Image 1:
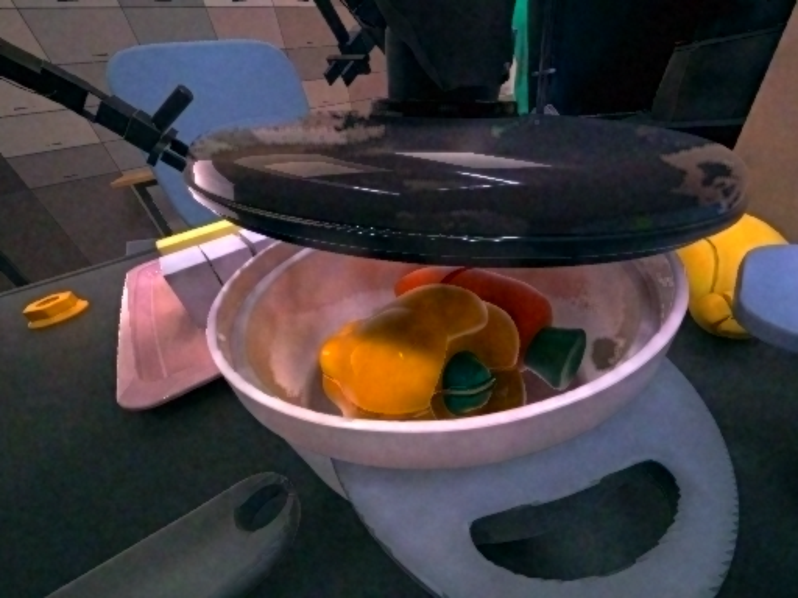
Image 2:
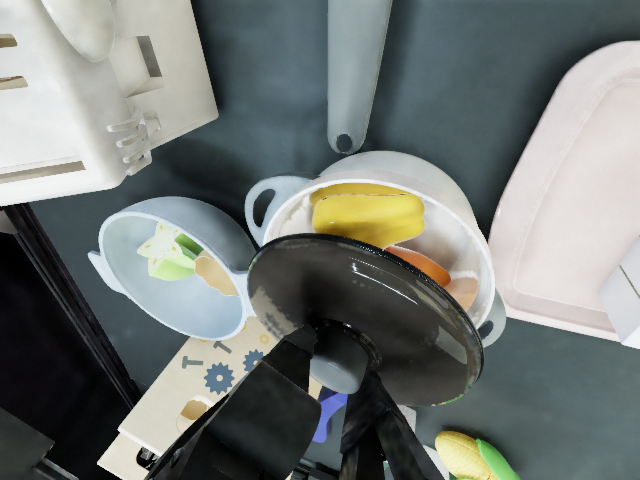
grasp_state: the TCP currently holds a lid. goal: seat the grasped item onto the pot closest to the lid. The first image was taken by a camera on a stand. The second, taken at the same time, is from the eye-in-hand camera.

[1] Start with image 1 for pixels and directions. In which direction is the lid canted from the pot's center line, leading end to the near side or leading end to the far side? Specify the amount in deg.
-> far side, 1°
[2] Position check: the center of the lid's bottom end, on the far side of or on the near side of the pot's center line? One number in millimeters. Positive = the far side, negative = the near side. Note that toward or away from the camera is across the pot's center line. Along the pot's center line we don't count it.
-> 4
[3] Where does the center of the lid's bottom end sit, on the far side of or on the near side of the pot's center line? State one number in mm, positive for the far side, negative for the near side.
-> 4
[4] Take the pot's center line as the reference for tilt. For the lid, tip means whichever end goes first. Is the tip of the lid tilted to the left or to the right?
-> The tip is tilted to the left.
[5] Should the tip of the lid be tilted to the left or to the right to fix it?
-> The tip should be tilted to the right.
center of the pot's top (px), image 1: (420, 246)
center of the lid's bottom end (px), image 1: (440, 167)
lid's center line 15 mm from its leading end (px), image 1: (446, 98)
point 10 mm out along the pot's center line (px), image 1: (416, 212)
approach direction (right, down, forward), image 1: [0.15, 0.82, 0.54]
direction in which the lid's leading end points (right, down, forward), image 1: [-0.01, 0.82, 0.57]
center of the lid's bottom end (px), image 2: (351, 324)
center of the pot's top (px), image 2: (365, 284)
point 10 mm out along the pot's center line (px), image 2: (361, 298)
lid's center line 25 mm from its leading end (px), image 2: (330, 371)
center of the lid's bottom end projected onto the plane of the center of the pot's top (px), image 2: (360, 295)
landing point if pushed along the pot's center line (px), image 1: (445, 237)
